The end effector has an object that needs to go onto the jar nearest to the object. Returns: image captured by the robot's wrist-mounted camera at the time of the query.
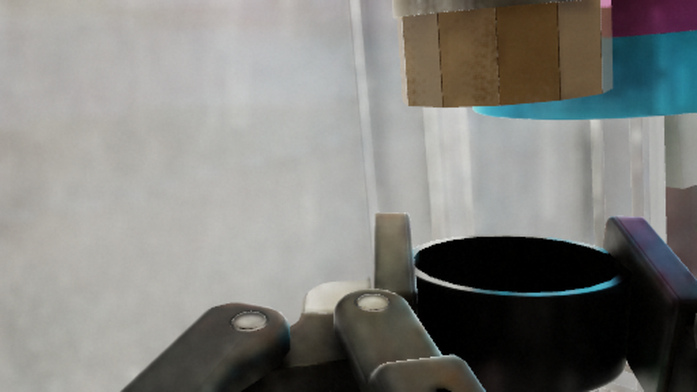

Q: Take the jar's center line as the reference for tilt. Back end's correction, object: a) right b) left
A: a
